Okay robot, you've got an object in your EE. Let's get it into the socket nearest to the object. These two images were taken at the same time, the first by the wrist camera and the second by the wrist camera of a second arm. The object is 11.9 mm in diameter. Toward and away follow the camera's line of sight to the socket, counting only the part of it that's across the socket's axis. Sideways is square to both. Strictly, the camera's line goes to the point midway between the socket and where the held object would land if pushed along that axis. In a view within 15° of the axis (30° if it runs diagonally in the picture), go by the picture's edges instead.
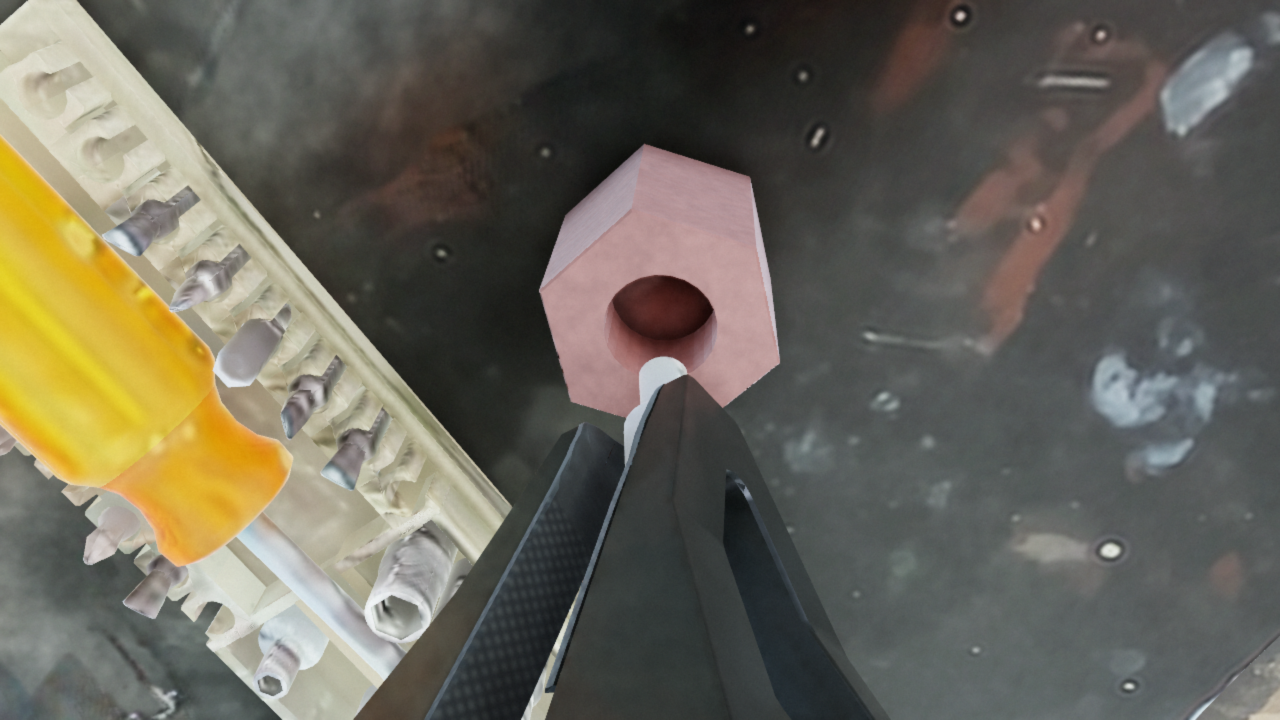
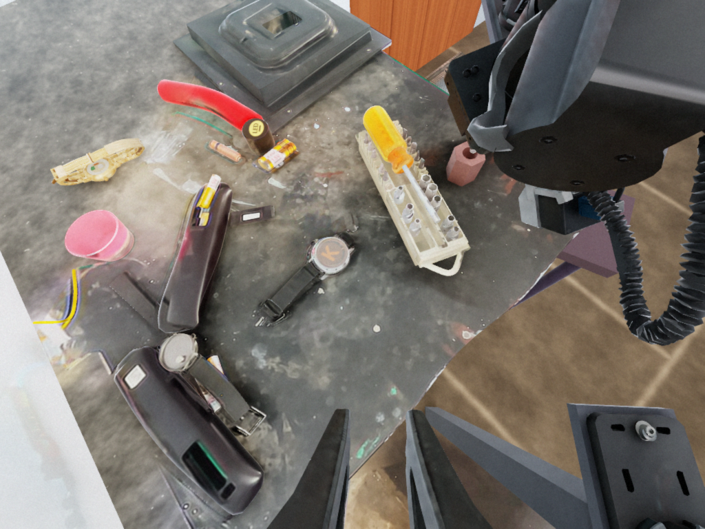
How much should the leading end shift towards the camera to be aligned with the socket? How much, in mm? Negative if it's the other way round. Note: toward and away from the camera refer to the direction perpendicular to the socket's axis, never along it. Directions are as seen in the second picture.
-3.4
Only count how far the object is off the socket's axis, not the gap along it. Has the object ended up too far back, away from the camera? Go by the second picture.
No
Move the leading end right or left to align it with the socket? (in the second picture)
left
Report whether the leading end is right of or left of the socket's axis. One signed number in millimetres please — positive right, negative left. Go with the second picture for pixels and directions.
1.5
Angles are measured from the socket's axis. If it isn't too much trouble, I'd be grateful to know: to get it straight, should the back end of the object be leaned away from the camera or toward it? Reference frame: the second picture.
Away
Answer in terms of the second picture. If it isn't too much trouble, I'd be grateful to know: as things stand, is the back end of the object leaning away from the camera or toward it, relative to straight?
Toward
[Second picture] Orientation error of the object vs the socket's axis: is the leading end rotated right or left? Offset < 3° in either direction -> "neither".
left
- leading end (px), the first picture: (663, 373)
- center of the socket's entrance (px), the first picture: (660, 328)
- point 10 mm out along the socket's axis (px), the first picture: (657, 356)
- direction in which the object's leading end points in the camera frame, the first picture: [-0.03, -0.66, 0.75]
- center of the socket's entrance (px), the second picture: (470, 153)
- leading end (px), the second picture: (472, 150)
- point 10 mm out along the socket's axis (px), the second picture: (473, 146)
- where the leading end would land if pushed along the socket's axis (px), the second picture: (470, 155)
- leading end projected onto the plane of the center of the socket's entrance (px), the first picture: (665, 350)
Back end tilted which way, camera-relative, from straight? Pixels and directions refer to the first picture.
Away from the camera.
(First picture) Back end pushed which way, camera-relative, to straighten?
Toward the camera.
